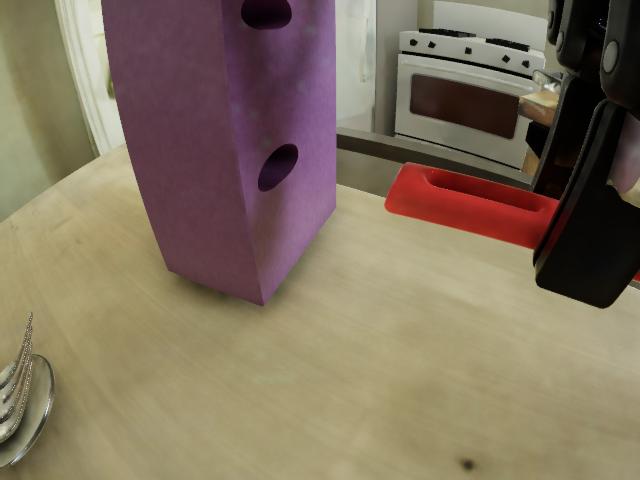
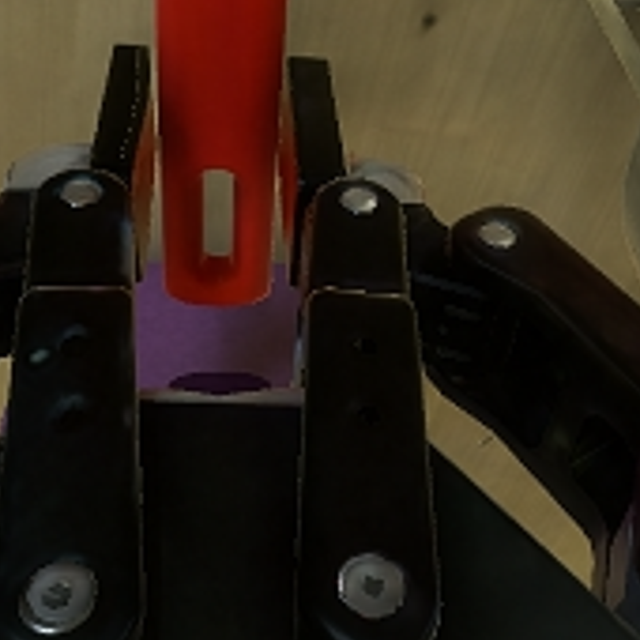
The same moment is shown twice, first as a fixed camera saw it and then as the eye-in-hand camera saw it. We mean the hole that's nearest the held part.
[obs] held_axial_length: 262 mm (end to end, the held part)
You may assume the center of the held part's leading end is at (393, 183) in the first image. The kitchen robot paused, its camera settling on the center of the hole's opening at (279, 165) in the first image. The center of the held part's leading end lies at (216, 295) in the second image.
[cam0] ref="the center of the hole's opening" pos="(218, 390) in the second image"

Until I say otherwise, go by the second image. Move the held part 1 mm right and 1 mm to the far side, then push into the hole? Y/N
No. That move goes the wrong way. Tilt the held part's tail end 3° left, pivoting on its leading end. Shift the held part 1 mm left and 1 mm to the far side. Then slide it straight in.
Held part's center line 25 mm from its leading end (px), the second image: (219, 205)
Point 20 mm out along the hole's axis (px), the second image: (215, 333)
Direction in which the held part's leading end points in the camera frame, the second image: [-0.10, 0.77, 0.63]
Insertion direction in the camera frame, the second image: [-0.04, 0.77, 0.64]
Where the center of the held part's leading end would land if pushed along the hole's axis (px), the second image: (222, 392)
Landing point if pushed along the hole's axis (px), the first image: (278, 164)
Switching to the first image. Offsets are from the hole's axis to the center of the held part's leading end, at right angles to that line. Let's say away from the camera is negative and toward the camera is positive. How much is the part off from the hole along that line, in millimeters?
+1 mm
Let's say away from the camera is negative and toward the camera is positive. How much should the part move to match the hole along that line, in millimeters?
-1 mm
